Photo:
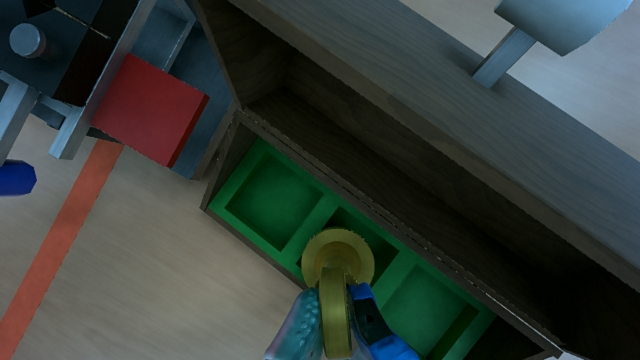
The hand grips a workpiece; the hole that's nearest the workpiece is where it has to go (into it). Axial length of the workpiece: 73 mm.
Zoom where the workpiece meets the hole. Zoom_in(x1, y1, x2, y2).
zoom_in(220, 110, 470, 360)
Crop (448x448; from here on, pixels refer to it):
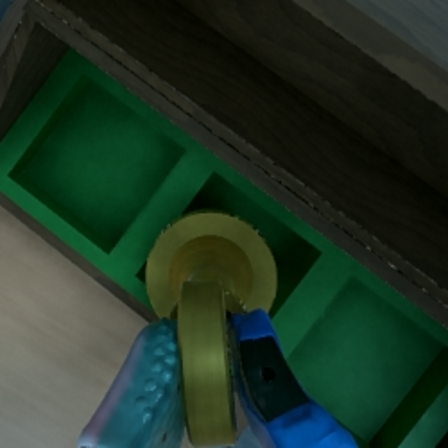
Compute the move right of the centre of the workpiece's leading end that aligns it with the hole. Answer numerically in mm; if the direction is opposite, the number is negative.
5
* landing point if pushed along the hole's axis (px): x=210, y=269
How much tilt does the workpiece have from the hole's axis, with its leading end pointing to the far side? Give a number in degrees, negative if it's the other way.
1
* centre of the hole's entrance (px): x=227, y=264
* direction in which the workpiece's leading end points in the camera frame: [0.08, 0.04, 1.00]
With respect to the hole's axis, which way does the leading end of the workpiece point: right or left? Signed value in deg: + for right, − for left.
0
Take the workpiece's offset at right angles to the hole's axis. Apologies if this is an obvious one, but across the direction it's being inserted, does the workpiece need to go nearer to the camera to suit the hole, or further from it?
nearer
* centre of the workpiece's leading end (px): x=210, y=272
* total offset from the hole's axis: 6 mm
